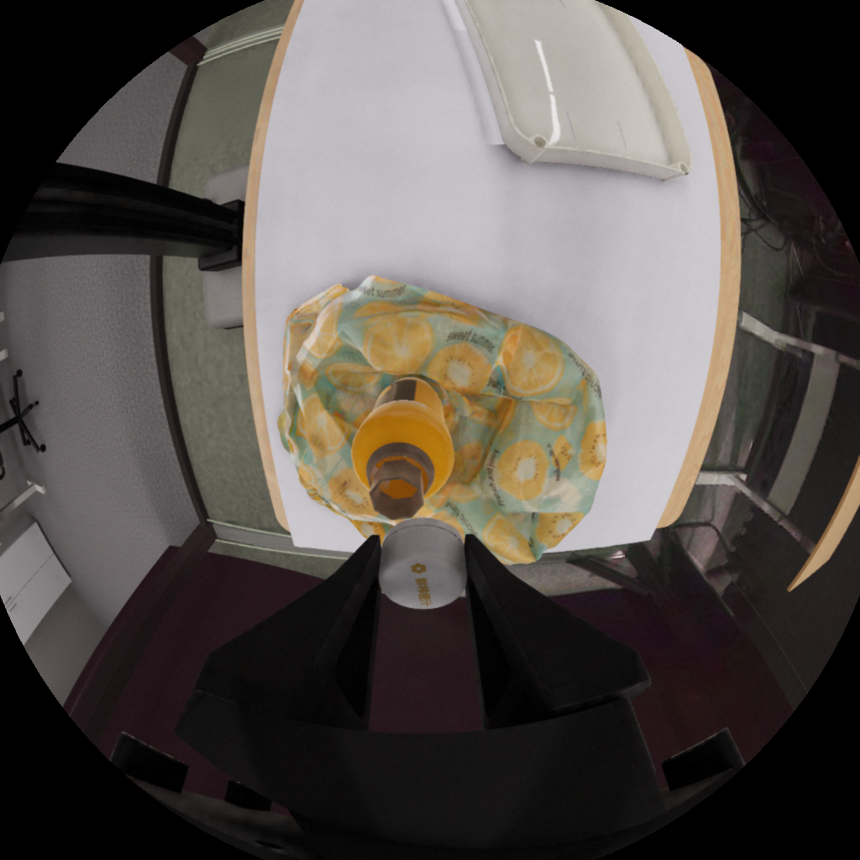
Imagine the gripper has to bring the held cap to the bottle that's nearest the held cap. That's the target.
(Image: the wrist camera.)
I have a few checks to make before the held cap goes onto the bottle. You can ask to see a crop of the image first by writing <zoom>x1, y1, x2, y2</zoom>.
<zoom>320, 420, 500, 600</zoom>
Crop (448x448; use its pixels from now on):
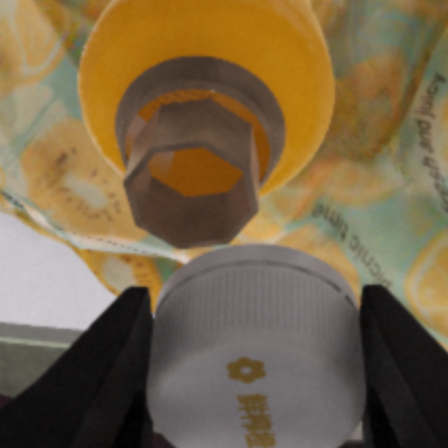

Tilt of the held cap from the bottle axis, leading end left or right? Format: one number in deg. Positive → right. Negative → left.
0

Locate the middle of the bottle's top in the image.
[190, 197]

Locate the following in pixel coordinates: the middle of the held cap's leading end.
[257, 319]

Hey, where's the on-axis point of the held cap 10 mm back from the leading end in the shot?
[256, 366]

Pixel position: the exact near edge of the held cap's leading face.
[266, 242]

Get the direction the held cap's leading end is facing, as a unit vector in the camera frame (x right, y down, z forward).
[-0.01, -0.40, 0.92]

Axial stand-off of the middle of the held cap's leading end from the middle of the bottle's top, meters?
0.032 m

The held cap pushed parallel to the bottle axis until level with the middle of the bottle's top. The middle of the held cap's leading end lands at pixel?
[258, 199]

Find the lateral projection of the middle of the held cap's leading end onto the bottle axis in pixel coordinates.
[175, 316]
